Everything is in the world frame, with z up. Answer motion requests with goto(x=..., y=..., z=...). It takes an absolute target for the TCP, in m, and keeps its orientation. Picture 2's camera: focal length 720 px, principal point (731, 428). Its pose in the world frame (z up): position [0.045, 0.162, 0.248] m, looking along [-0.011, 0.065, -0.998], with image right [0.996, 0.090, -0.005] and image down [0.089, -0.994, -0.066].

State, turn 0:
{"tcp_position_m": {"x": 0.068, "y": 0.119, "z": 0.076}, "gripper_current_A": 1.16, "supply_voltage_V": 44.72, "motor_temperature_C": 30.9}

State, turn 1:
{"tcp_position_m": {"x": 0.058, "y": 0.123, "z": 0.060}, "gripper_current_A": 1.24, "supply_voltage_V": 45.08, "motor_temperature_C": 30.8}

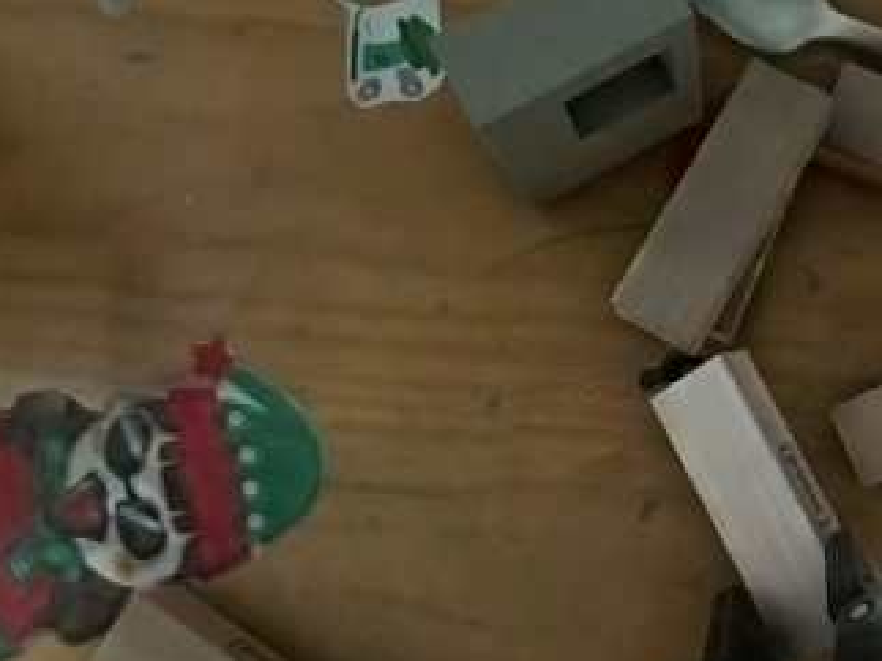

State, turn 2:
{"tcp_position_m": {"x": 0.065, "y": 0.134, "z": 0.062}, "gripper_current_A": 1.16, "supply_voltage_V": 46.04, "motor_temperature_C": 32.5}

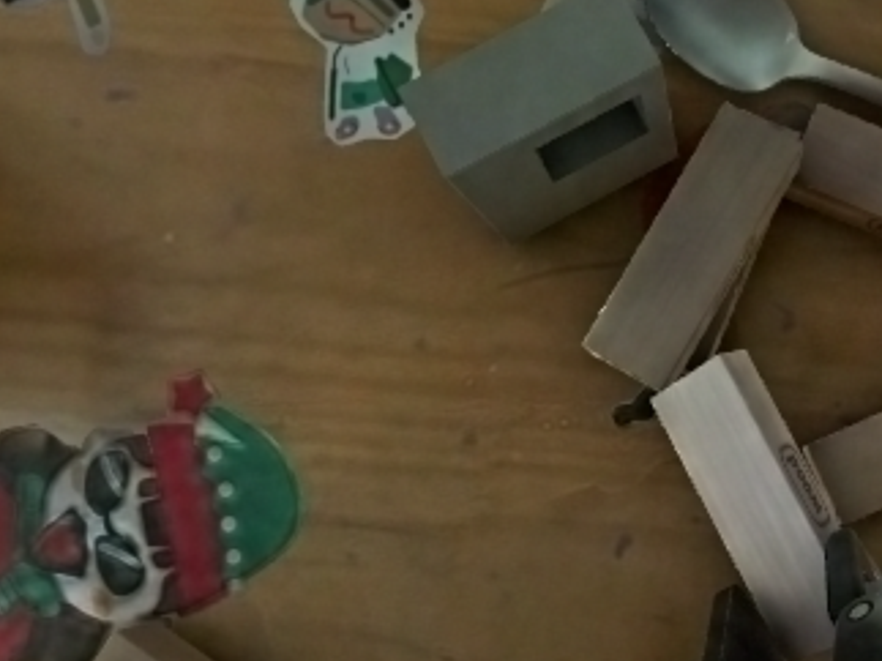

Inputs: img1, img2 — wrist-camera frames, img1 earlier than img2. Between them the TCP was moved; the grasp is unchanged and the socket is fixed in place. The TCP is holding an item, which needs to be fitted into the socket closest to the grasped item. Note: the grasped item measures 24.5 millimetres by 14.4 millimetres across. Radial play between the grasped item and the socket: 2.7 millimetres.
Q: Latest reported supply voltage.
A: 46.04 V
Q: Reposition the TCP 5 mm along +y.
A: goto(x=0.065, y=0.139, z=0.062)
